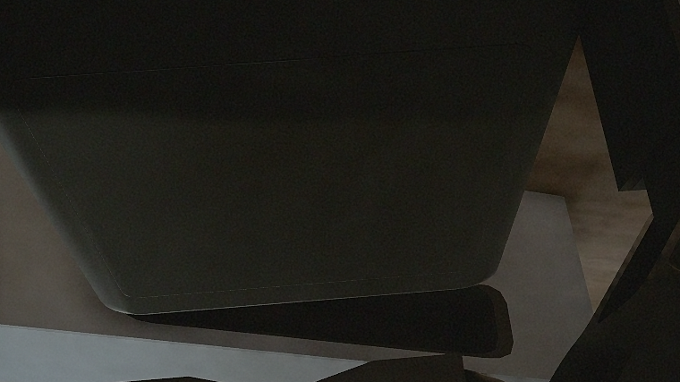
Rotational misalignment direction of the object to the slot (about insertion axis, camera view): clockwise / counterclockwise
counterclockwise

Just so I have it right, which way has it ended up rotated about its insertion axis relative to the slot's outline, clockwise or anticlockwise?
Anticlockwise

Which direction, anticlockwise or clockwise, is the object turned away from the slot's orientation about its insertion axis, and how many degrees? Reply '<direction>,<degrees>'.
anticlockwise,5

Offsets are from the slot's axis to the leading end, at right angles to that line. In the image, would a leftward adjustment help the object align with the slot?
No

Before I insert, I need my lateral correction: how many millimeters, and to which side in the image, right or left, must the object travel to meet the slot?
7.6 mm, right

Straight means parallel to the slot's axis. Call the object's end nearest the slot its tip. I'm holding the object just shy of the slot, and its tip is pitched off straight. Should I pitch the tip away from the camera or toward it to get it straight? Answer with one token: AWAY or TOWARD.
TOWARD

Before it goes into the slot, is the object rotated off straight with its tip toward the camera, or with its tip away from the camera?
It's rotated with its tip away from the camera.

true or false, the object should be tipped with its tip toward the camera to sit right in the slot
true

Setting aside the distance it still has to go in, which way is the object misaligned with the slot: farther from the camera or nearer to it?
Nearer

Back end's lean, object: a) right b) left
b

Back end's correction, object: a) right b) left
a
